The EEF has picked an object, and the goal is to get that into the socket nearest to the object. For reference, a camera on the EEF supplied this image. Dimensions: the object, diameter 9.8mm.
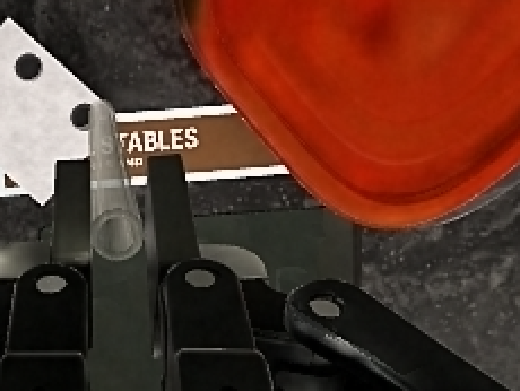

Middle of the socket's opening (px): (84, 117)
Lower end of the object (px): (101, 112)
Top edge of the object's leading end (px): (101, 99)
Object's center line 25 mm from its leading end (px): (102, 119)
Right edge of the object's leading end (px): (114, 112)
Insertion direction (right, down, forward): [-0.02, -0.17, 0.98]
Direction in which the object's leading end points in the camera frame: [0.08, -0.20, 0.98]
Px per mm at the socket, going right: 2.5

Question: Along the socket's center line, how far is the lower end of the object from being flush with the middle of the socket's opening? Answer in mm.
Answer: Can't tell exactly when looking along the axis: probably 0 to 16 mm. A side view would settle it.
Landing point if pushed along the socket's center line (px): (100, 111)
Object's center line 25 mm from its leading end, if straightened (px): (108, 117)

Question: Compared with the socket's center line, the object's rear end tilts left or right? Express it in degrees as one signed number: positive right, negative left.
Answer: -5

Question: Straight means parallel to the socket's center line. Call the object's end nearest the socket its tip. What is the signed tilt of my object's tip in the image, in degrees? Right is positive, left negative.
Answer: 5°

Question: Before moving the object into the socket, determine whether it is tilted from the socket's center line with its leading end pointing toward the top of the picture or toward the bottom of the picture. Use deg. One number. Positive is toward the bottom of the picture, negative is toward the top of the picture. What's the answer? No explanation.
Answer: -2

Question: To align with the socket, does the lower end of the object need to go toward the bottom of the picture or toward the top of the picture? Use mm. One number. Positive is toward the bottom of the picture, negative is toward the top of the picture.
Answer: 2.1
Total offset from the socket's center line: 6.7 mm
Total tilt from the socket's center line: 6 degrees
